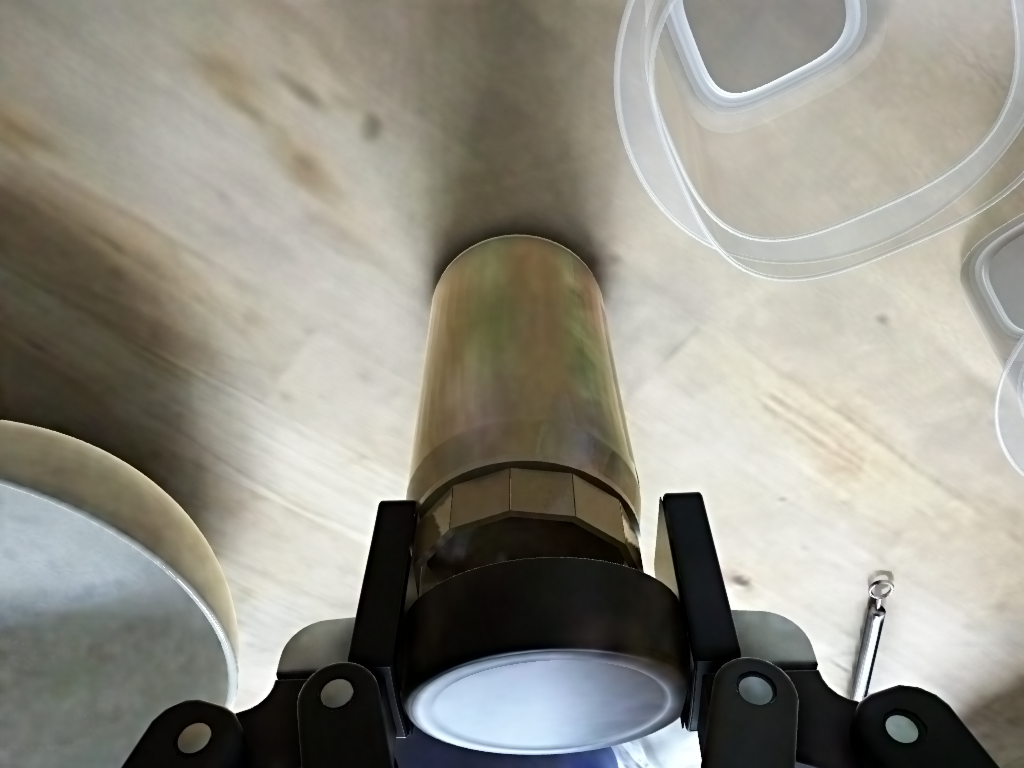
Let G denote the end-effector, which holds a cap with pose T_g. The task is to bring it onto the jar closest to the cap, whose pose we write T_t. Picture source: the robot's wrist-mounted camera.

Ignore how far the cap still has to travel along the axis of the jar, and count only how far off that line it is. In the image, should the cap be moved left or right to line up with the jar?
Left
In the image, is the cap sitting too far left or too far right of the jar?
Right
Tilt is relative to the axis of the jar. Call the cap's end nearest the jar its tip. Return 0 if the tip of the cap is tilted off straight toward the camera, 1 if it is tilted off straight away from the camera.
0
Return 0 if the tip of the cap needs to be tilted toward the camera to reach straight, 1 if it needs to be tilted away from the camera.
1
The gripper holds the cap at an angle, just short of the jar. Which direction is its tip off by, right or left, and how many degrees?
Left, 2 degrees
